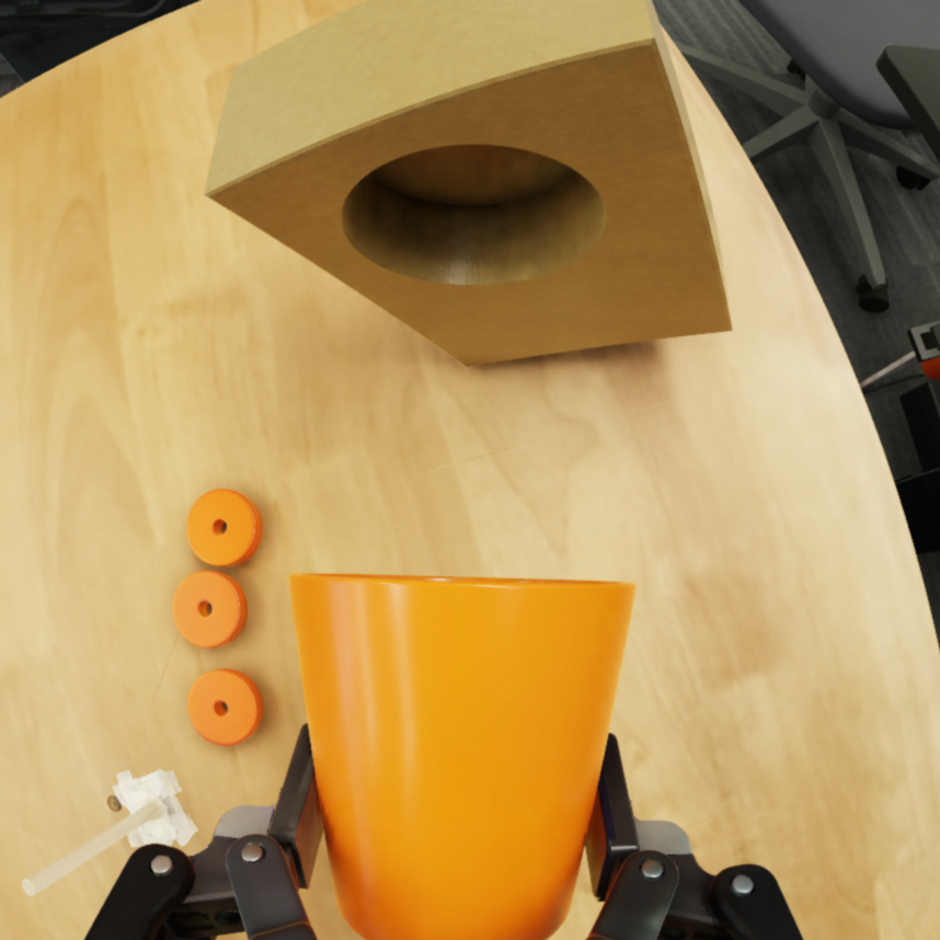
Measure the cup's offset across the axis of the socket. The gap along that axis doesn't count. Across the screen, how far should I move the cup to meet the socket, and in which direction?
3.1 mm to the right

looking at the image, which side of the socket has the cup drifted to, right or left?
left

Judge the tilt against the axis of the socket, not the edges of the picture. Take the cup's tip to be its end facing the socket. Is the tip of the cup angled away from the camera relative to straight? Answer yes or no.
no

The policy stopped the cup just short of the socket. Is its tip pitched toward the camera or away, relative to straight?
Its tip is pitched toward the camera.

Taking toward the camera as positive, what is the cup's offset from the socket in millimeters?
24.8 mm
